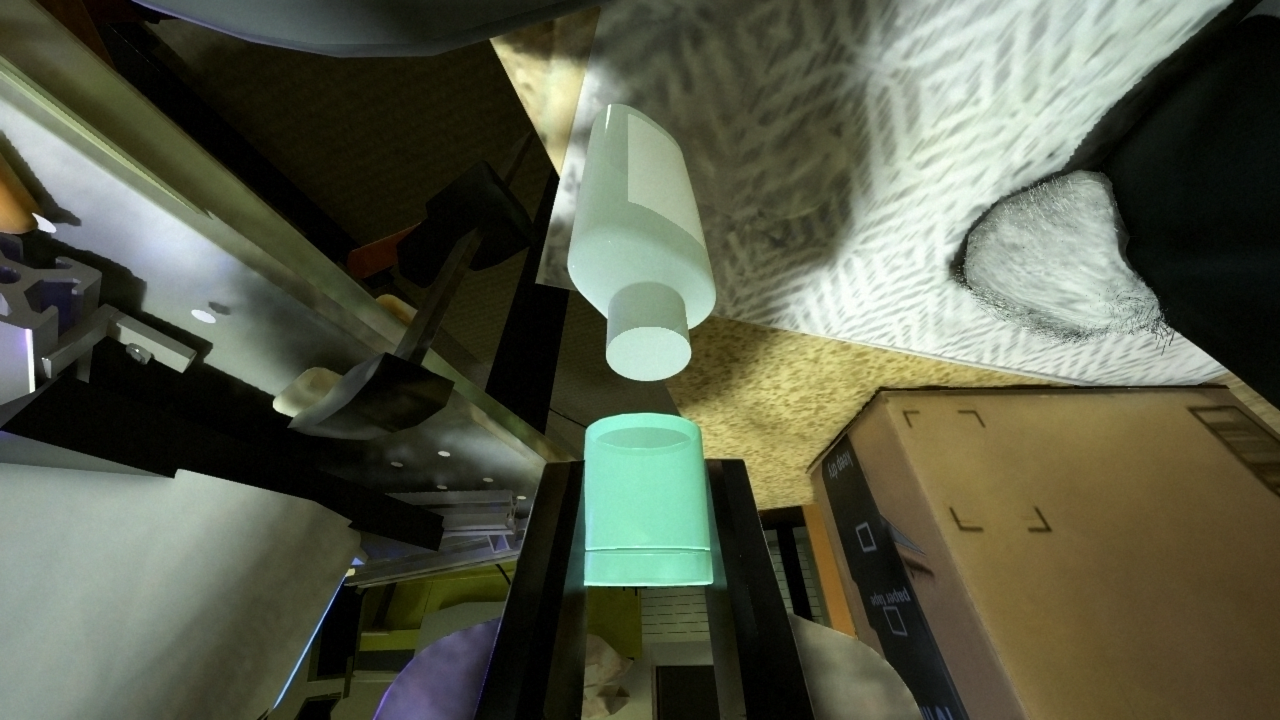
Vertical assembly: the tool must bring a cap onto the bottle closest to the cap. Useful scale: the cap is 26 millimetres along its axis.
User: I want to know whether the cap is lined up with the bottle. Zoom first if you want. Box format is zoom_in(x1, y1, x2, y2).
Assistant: zoom_in(480, 250, 850, 620)
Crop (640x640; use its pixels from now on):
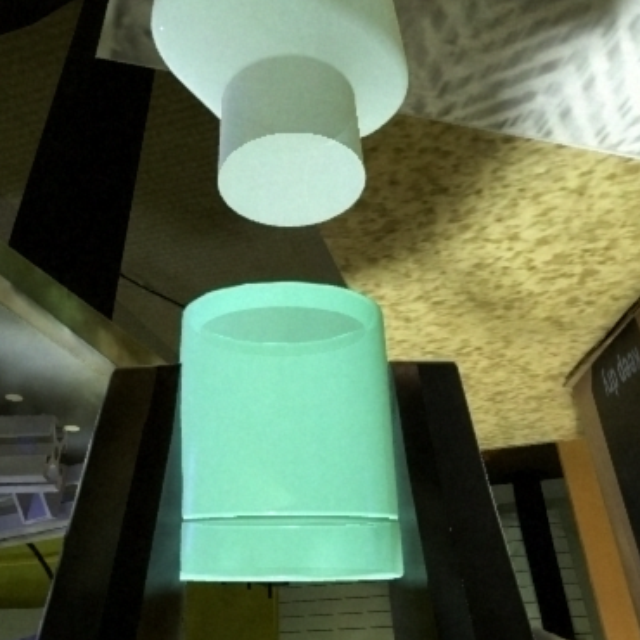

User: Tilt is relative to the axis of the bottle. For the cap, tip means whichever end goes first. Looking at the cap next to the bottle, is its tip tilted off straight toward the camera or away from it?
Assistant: Its tip is tilted off toward the camera.

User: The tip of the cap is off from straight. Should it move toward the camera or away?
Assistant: away

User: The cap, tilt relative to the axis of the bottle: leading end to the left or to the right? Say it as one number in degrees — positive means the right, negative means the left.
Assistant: 1

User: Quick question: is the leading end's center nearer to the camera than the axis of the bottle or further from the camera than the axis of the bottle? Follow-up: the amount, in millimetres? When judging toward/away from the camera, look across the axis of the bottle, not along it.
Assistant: further, 7 mm
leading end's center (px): (282, 316)
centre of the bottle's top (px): (291, 183)
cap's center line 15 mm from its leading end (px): (284, 458)
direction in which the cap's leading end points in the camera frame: [-0.01, -0.87, 0.49]
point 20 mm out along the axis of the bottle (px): (298, 338)
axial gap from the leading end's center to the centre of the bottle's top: 14 mm
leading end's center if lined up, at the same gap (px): (295, 286)
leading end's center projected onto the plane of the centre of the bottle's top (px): (279, 216)
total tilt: 10°
